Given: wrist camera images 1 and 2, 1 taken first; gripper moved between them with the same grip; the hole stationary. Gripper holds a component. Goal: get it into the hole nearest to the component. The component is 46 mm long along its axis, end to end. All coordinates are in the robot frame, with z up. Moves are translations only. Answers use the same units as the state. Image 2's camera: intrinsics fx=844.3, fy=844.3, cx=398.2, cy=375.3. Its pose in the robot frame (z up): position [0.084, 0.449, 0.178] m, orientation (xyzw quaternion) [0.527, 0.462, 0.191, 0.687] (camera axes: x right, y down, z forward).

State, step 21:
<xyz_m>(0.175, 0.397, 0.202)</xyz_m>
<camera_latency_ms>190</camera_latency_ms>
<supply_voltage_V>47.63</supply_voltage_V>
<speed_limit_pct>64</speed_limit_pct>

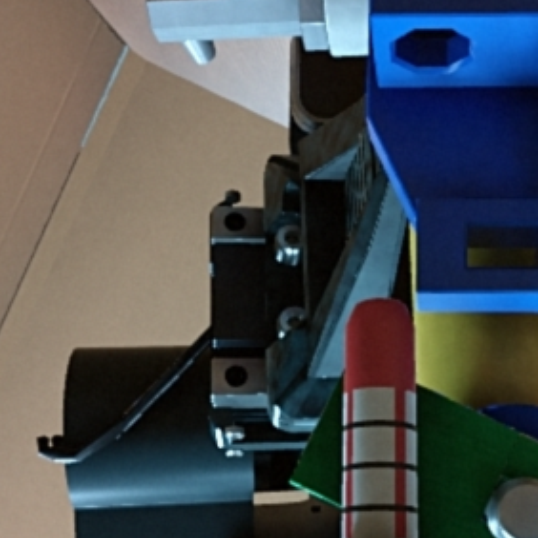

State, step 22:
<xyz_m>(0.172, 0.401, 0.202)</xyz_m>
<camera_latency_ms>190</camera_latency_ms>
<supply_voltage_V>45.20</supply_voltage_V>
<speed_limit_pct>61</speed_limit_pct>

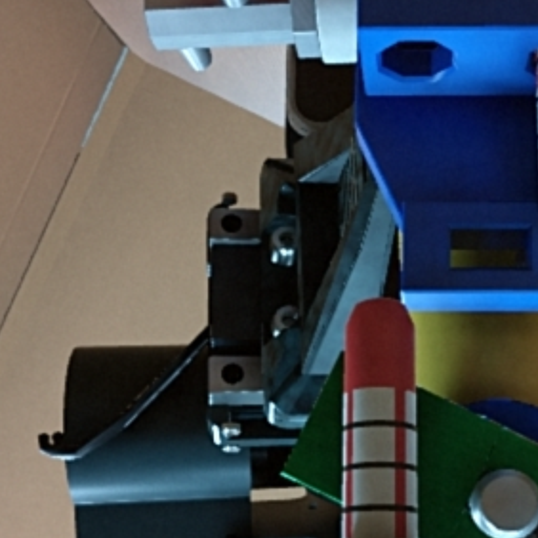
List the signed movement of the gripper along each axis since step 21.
(-0.003, 0.004, 0.000)
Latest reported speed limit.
61%
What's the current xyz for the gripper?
(0.172, 0.401, 0.202)
